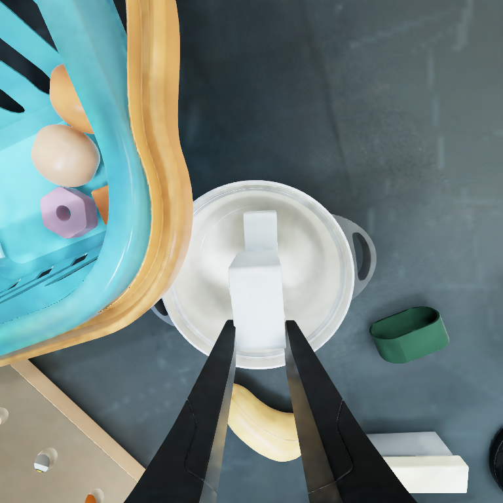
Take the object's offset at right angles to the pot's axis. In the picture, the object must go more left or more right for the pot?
More left

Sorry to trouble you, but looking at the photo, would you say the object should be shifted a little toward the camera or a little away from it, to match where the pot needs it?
away

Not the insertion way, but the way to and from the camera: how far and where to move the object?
1.7 mm farther from the camera

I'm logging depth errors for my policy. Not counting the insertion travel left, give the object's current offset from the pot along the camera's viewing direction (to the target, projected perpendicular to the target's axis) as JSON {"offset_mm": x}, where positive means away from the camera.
{"offset_mm": -1.7}

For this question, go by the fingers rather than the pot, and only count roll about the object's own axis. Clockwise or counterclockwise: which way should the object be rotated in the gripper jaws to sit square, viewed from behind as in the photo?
Clockwise
